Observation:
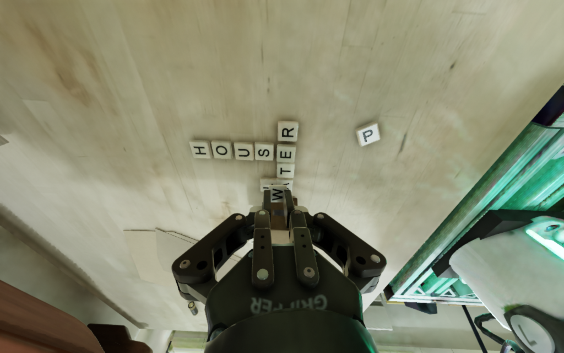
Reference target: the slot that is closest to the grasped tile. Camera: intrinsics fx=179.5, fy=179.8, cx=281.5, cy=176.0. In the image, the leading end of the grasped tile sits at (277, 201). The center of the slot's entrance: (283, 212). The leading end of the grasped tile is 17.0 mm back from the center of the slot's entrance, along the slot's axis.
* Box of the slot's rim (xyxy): [273, 209, 293, 216]
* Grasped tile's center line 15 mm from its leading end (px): (277, 189)
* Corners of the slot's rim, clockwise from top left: (274, 209), (293, 210), (293, 216), (273, 215)
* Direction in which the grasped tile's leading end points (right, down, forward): [-0.04, 0.94, 0.34]
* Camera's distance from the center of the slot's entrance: 21.0 cm
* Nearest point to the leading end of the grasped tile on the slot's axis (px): (284, 202)
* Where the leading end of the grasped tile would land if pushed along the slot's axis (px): (276, 212)
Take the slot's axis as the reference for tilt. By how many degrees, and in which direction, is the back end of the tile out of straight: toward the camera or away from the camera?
16°, away from the camera
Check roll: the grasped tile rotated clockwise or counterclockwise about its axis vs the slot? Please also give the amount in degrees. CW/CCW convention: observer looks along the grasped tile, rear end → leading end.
Counterclockwise, 5°
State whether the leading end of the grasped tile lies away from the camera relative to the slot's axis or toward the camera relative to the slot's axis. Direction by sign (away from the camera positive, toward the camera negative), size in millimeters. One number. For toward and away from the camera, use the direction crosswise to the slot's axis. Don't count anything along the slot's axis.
+0.2
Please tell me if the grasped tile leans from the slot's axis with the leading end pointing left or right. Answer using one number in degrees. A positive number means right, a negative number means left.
+1
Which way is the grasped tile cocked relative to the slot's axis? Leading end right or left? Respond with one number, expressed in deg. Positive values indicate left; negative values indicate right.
-1
